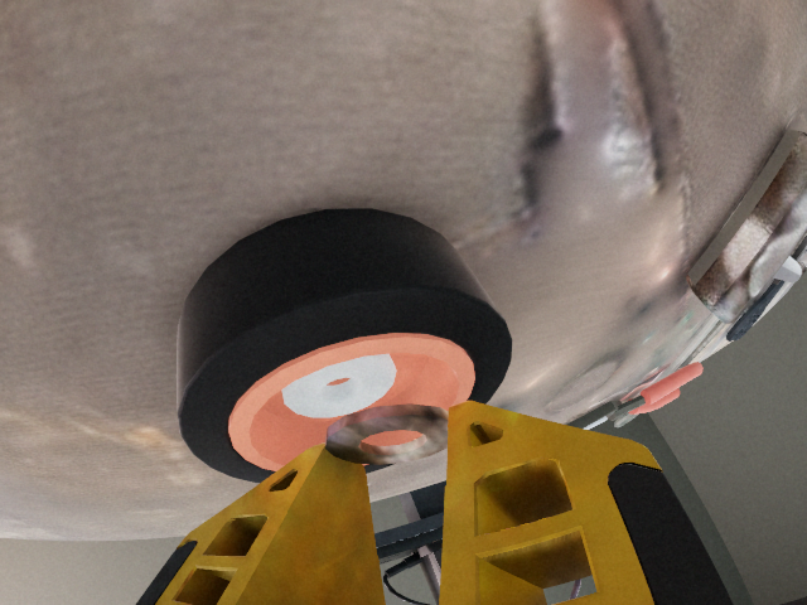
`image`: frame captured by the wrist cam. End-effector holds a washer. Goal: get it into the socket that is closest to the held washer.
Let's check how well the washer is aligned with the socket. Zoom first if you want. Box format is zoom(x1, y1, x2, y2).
zoom(90, 120, 570, 600)
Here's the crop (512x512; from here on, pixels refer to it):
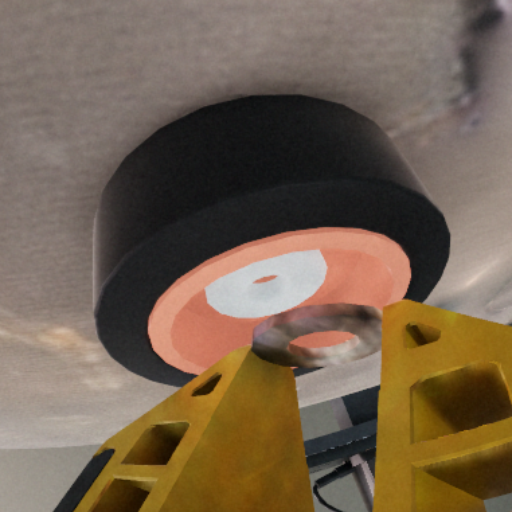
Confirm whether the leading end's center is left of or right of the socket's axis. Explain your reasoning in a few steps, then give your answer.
Leading end at (322, 335), socket at (286, 324)
Gap along the axis ≈ 4.1 mm
Pushed straight in, it lands at (315, 316)
Its miss has a component of 29.9 px right
Scale that way ≈ 5.37 px/mm
Offset = 29.9 / 5.37 = 5.6 mm
Final answer: right
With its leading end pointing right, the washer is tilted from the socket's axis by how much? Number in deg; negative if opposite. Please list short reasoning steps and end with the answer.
Leading end at (322, 335)
10 mm back along its center line: (328, 387)
If it were straight, that would be at (341, 384)
The difference has a component of 13.4 px left
At about 5.79 px/mm, that's 13.4 / 5.79 = 2.3 mm
Its tail end leans asin(2.3 / 10) = 13° that way, so its leading end points right
Final answer: 13
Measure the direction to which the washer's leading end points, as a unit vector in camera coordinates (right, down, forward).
[-0.12, -0.75, 0.65]
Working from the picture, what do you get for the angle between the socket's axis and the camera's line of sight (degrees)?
66°
